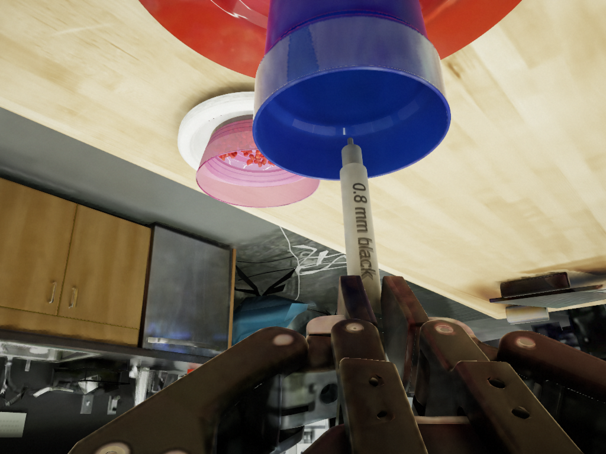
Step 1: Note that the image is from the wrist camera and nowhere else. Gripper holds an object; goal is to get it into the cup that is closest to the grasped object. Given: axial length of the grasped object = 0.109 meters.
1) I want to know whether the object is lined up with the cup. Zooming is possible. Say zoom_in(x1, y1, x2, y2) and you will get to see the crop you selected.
zoom_in(170, 0, 530, 360)
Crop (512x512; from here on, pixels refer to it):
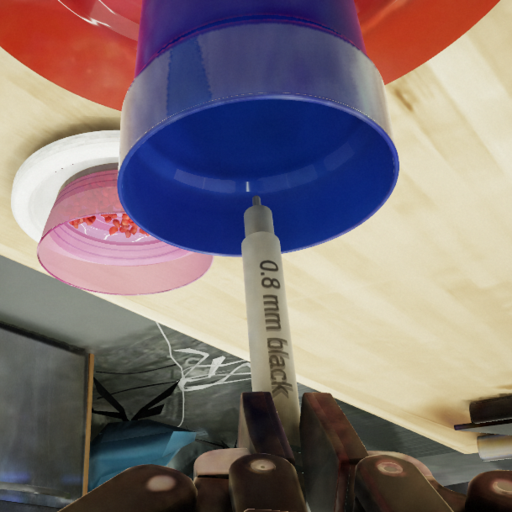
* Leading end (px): (256, 196)
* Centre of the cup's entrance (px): (256, 189)
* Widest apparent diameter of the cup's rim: 274 px
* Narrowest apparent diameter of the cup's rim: 152 px
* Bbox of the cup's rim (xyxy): [121, 98, 394, 253]
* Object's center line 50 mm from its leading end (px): (268, 323)
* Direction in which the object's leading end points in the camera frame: [-0.01, -0.81, 0.59]
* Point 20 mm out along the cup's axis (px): (259, 244)
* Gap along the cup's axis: 2 mm
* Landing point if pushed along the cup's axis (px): (255, 190)
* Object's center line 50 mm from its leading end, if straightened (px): (265, 343)
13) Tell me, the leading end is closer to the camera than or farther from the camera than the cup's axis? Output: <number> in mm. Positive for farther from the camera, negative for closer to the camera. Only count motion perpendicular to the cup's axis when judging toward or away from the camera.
0
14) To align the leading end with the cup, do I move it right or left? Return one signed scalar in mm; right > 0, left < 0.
0
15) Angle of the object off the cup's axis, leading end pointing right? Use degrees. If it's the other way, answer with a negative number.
-1
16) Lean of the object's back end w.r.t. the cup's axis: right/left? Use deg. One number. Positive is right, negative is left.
1
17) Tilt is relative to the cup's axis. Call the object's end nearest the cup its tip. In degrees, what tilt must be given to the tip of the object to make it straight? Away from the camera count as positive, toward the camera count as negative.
-13°
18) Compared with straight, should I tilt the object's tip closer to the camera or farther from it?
Closer to the camera.
